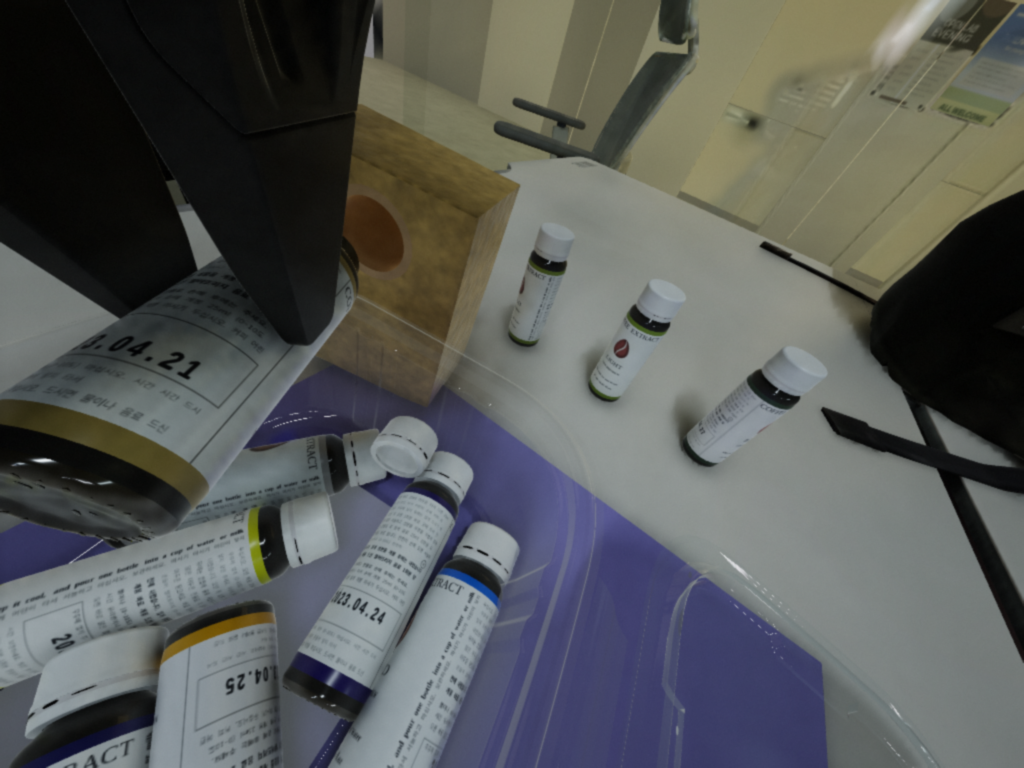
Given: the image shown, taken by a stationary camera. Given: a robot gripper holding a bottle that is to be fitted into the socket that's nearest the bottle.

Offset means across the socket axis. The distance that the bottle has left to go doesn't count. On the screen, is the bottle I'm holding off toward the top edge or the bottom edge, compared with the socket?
top
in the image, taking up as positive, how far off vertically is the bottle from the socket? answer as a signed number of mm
+1 mm
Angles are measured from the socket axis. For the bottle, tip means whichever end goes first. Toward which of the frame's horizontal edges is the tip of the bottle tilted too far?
Toward the top edge
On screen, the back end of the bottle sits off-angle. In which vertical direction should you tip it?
Up
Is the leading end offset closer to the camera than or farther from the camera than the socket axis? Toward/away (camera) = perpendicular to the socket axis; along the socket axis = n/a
Closer
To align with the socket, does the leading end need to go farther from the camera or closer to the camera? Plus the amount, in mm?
Farther, 15 mm
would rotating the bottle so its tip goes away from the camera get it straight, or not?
no
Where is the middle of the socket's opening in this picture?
(370, 236)
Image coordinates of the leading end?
(328, 255)
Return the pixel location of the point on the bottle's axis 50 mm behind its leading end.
(182, 390)
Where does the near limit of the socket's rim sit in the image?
(396, 222)
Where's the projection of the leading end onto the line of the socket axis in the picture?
(297, 275)
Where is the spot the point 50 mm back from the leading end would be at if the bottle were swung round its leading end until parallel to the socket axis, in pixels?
(114, 369)
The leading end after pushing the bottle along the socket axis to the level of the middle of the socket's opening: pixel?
(399, 217)
